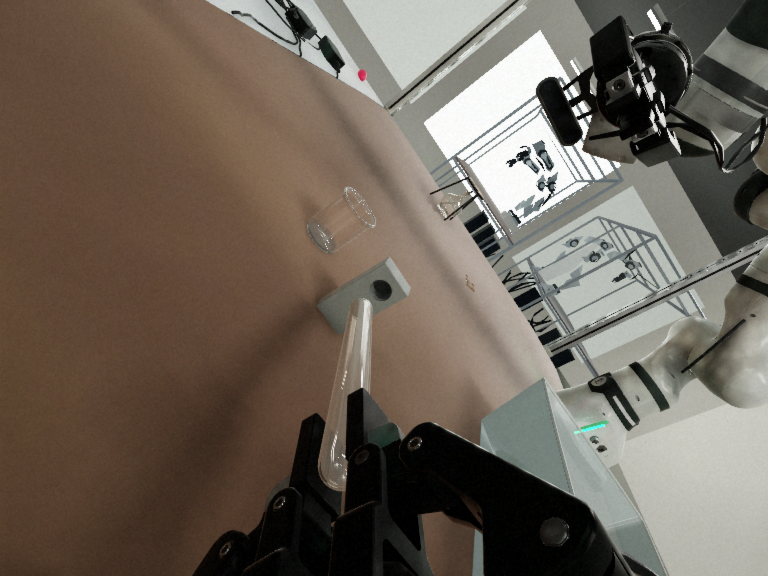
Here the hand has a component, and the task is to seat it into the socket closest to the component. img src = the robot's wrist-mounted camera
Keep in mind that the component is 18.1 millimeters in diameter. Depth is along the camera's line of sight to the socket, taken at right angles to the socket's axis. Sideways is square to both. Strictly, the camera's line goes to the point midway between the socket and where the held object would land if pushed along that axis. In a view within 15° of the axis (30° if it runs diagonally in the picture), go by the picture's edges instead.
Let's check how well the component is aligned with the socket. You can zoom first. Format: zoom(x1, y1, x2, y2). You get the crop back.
zoom(300, 260, 400, 360)
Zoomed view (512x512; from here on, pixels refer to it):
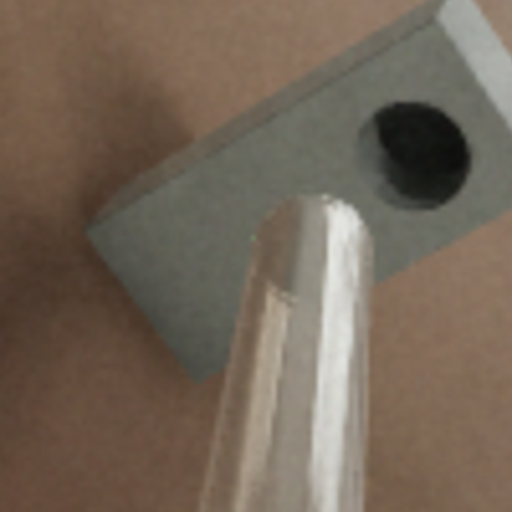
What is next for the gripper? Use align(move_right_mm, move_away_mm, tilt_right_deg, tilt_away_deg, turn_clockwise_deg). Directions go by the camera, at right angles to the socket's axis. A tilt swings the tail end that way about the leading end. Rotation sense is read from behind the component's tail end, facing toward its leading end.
align(6.5, -7.1, -8, 10, 0)
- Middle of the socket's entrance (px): (412, 157)
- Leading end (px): (312, 250)
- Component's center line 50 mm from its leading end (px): (297, 378)
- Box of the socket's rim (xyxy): [355, 101, 470, 211]
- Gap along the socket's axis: 32 mm
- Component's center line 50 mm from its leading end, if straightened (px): (218, 406)
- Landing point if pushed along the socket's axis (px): (358, 171)
